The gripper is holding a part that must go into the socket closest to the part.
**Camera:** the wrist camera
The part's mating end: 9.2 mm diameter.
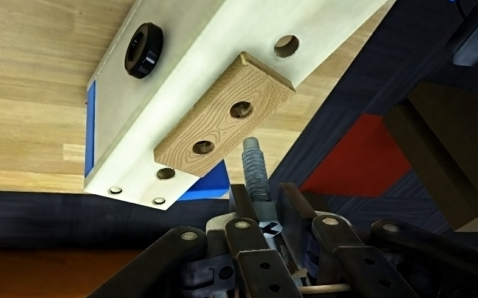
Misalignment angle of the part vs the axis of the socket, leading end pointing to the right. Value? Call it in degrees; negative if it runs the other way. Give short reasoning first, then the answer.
Leading end at (250, 141)
50 mm back along its center line: (263, 225)
If it were straight, that would be at (276, 223)
The difference has a component of 13.5 px to the left
At about 2.23 px/mm, that's 13.5 / 2.23 = 6.1 mm
Its back end leans asin(6.1 / 50) = 7° that way, so its leading end points to the right
So: +7
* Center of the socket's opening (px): (241, 110)
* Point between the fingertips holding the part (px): (260, 203)
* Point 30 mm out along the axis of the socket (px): (253, 149)
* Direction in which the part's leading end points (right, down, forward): [-0.06, -0.82, 0.57]
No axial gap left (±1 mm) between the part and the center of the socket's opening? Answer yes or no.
No
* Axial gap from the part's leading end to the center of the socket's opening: 25.7 mm
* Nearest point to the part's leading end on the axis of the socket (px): (251, 143)
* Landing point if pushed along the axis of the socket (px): (239, 108)
